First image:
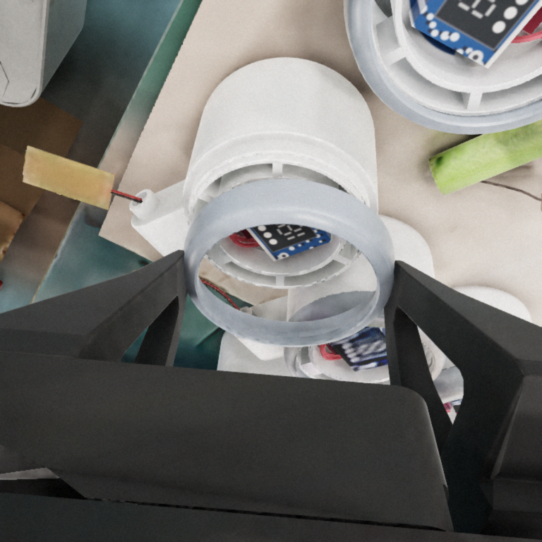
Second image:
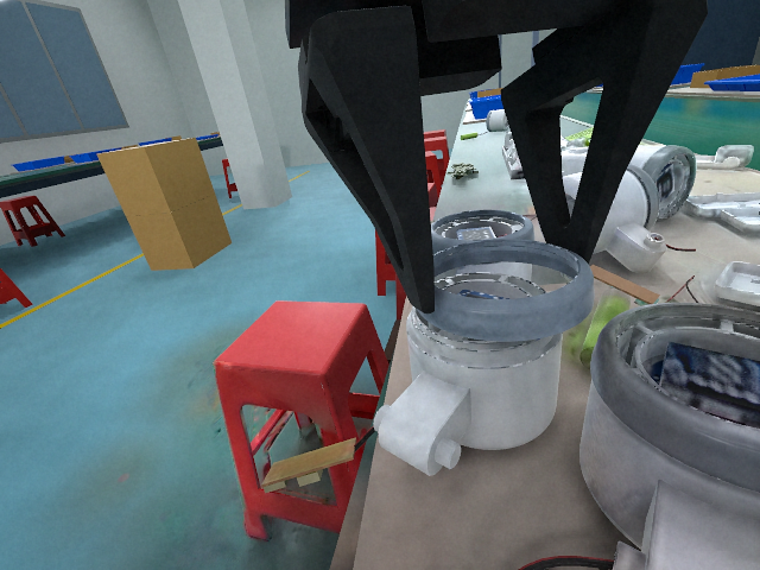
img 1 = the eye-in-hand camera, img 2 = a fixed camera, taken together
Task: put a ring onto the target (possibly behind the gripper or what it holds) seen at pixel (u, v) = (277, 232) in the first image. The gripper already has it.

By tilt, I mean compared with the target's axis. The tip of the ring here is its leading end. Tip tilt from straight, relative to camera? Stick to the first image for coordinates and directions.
1.5° away from the camera.
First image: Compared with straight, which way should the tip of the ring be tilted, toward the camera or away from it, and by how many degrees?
Toward the camera, 1.5°
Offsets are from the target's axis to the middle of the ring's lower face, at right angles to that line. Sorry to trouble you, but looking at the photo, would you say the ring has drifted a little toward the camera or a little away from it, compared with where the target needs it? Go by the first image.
away
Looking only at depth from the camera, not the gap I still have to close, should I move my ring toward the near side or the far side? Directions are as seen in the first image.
Toward the near side.
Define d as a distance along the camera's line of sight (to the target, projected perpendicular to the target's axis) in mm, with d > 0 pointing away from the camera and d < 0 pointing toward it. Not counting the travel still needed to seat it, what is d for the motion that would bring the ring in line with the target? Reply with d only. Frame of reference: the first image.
-5.9
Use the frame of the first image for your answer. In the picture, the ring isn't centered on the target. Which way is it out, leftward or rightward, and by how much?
Rightward, 3.8 mm
